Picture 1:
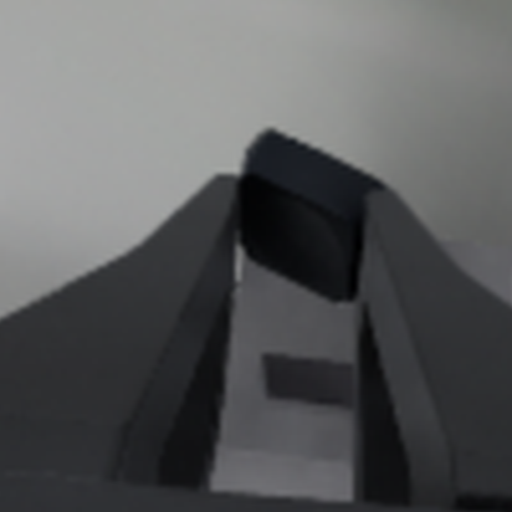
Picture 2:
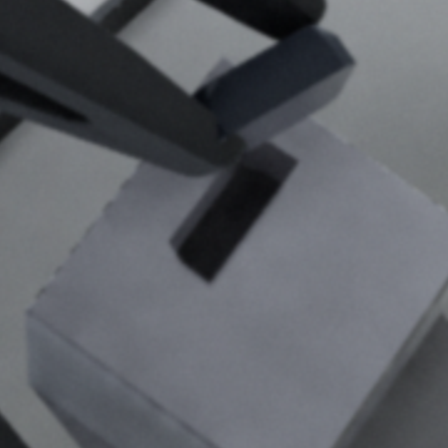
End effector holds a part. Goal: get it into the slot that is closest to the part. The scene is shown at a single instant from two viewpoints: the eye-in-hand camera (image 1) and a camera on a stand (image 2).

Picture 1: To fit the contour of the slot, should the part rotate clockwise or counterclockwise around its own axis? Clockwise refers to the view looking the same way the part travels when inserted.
Counterclockwise

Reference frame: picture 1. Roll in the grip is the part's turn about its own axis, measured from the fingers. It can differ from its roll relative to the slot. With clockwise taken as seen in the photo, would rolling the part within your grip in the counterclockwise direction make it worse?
No

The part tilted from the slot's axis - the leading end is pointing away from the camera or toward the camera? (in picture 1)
Toward

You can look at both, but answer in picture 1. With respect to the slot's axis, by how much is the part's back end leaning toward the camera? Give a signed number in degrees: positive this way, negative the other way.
-4

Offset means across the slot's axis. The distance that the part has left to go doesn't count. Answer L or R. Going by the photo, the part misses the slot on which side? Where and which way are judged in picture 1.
L

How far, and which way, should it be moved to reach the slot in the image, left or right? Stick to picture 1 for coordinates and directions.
2 mm right

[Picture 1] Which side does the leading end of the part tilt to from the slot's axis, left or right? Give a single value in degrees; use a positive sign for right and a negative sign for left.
-5
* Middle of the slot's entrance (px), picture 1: (325,382)
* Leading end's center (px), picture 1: (303,272)
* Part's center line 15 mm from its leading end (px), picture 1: (310,190)
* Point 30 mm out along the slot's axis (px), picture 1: (318,256)
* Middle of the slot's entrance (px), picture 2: (231,205)
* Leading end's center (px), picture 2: (253,117)
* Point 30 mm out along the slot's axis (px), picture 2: (249,122)
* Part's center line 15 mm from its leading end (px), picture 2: (267,84)
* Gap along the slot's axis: 27 mm
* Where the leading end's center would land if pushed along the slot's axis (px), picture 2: (237,191)
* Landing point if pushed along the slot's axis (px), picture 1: (311,383)
